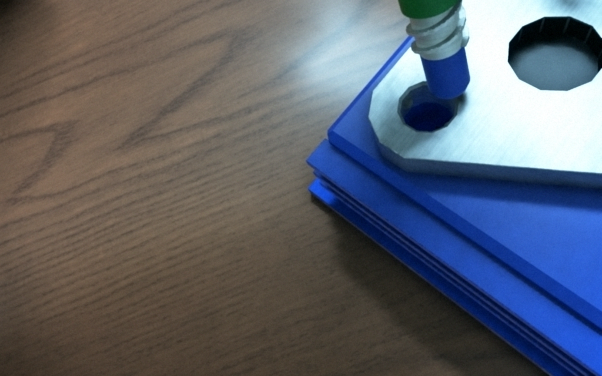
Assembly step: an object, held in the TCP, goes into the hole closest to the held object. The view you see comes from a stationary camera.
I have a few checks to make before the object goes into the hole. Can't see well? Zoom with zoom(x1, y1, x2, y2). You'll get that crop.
zoom(390, 0, 580, 190)
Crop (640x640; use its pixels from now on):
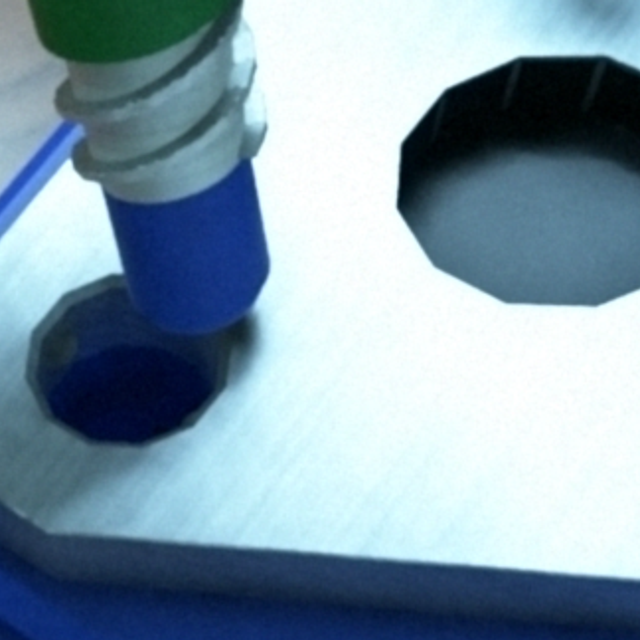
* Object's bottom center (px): (203, 296)
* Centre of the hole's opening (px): (127, 358)
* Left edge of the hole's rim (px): (29, 362)
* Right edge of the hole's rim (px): (227, 354)
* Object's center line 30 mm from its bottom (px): (154, 77)
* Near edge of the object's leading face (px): (200, 339)
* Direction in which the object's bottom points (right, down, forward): [0.39, 0.60, 0.70]
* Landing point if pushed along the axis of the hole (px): (202, 315)
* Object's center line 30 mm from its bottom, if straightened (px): (211, 132)

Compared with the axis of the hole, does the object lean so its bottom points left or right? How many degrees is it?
Right, 11 degrees

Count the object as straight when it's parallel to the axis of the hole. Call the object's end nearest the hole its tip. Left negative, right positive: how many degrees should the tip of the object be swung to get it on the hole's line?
-11°

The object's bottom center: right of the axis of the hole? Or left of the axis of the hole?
Right

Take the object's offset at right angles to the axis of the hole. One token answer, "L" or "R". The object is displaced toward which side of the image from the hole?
R

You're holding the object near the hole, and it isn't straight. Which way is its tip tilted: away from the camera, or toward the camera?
toward

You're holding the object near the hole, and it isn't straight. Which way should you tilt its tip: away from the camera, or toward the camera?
away

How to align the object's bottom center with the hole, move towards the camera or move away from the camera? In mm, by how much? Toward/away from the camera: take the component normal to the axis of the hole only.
Towards, 5.4 mm

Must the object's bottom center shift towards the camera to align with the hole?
Yes
